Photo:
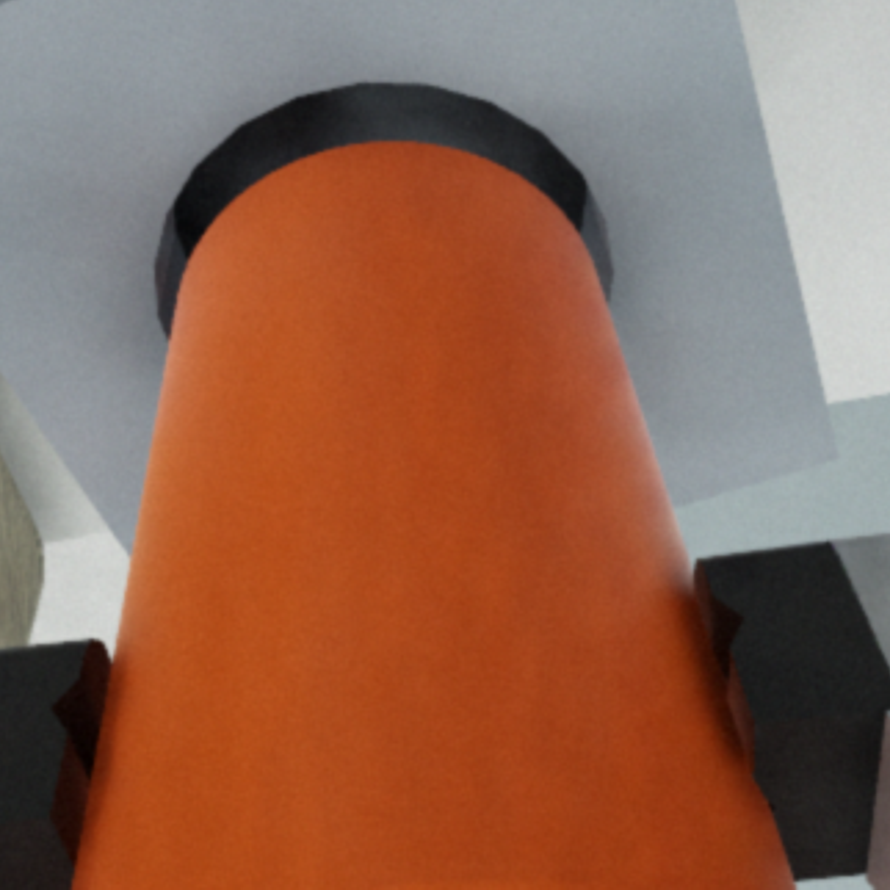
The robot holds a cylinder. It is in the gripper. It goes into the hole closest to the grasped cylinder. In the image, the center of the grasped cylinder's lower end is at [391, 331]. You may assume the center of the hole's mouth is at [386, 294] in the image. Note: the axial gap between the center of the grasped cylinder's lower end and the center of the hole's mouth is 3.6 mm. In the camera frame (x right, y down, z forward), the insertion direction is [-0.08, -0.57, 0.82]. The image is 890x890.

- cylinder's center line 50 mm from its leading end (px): [414, 664]
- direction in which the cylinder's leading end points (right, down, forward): [-0.08, -0.56, 0.83]
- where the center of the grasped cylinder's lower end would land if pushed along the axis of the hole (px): [390, 314]
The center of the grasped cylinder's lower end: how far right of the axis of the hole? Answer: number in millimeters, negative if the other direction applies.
0.3
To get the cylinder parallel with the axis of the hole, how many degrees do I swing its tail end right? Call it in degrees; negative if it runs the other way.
0
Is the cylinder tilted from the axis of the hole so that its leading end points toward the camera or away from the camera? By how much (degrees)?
away, 1°
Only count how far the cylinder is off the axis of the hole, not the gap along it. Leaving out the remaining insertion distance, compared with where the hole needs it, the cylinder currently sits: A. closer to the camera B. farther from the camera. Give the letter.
B
